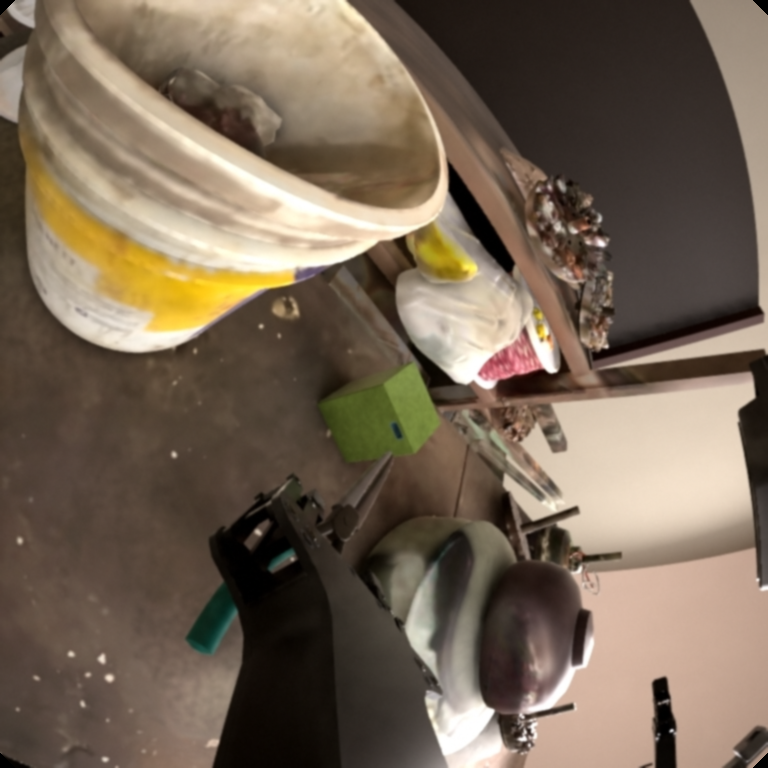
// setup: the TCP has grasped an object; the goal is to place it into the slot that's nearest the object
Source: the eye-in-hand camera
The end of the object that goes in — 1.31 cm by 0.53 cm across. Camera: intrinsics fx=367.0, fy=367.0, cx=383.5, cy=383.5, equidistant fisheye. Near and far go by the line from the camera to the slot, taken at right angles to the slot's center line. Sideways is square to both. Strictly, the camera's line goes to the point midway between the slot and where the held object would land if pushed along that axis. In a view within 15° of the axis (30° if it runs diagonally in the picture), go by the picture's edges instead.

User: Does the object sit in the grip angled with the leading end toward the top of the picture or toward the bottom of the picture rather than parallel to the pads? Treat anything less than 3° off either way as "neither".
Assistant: neither
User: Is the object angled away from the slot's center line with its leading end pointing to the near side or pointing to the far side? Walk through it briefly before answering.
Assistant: If it were straight, the object would be seen about 46° from end-on
It's seen about 32° from end-on
Its tail end leans 46 - 32 = 14° to the near side, so its leading end points to the far side
Answer: far side
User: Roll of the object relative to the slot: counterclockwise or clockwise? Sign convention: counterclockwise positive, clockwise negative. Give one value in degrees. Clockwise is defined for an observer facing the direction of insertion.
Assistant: 9
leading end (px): (391, 454)
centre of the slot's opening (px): (396, 430)
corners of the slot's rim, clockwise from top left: (390, 423), (396, 422), (403, 438), (397, 439)
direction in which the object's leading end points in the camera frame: [0.32, -0.27, 0.91]
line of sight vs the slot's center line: 42°
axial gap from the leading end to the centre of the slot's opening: 26.6 mm
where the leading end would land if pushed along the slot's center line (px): (408, 436)
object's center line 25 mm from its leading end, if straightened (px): (372, 473)
